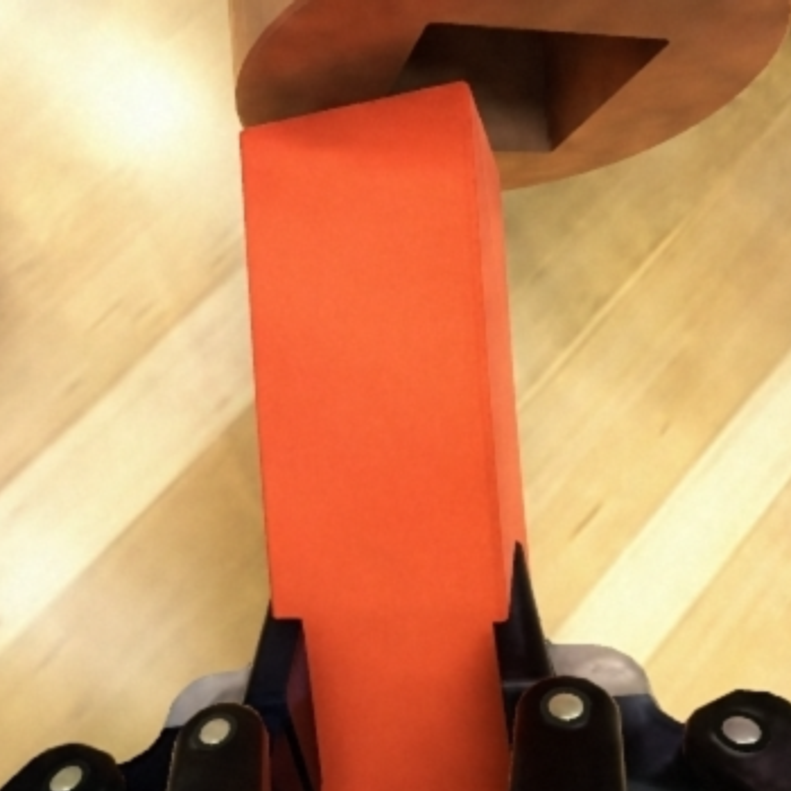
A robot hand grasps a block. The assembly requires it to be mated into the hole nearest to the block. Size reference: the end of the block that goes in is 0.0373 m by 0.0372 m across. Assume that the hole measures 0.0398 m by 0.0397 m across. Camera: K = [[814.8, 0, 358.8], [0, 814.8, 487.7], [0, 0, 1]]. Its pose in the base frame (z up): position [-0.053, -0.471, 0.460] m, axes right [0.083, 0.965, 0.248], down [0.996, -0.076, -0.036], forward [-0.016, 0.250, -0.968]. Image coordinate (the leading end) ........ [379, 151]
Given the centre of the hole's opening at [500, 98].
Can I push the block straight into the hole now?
No. Roll the block 31° clockwise, as seen from its back end. Shift the block 21.1 mm right. Then guide it straight in.
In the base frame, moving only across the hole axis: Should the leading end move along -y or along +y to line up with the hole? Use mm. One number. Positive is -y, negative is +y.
-19.4
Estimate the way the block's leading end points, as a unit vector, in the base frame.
[-1.00, 0.01, 0.00]
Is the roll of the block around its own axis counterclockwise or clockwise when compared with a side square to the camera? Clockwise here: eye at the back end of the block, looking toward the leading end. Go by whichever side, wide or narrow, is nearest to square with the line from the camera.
counterclockwise
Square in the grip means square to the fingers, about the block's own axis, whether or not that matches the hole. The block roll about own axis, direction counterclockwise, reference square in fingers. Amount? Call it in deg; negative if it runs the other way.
+8
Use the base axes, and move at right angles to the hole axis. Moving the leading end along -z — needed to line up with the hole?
no
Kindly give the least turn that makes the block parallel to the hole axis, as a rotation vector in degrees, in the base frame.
[0, 0, 0]
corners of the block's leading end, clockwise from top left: [236, 128], [468, 75], [499, 170], [315, 205]
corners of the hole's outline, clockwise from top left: [428, 21], [675, 39], [550, 153], [357, 147]
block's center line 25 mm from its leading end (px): [390, 294]
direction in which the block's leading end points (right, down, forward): [-0.08, -1.00, 0.02]
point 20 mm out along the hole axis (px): [510, 216]
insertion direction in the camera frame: [-0.08, -1.00, 0.02]
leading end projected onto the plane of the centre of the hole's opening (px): [376, 118]
